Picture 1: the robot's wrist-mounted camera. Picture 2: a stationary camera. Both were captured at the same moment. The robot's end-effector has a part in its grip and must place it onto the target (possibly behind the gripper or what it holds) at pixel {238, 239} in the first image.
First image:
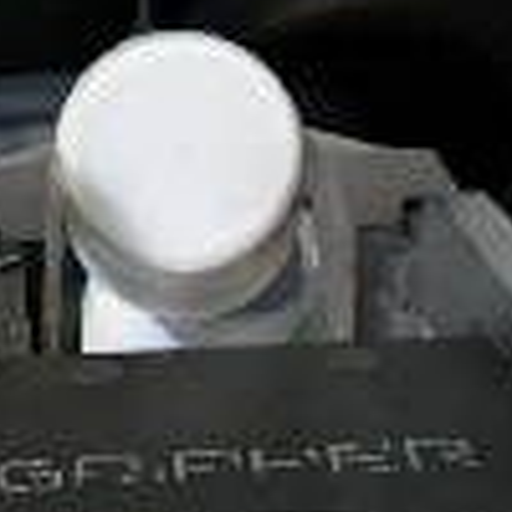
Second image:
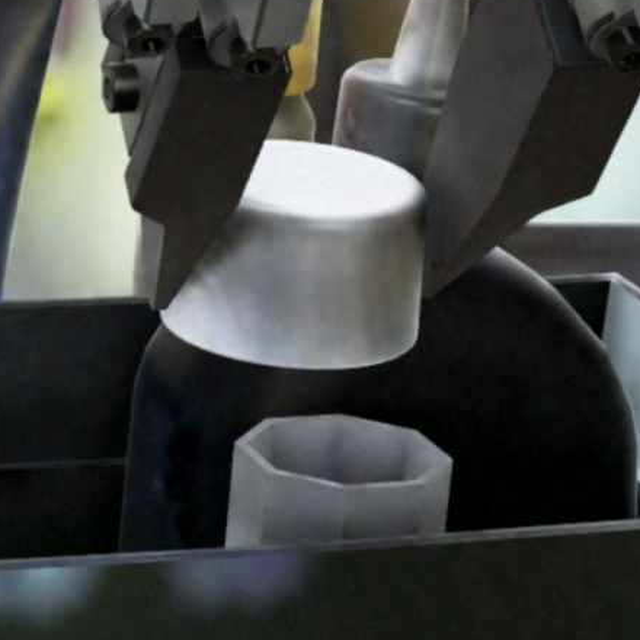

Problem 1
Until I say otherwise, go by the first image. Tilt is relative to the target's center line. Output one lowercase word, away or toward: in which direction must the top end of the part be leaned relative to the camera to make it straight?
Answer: away
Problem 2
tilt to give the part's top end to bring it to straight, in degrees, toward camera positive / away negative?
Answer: -1.7°
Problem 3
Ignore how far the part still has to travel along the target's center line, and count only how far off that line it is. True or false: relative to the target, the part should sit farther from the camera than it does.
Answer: True
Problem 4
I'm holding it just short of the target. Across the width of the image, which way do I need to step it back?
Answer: To the right.
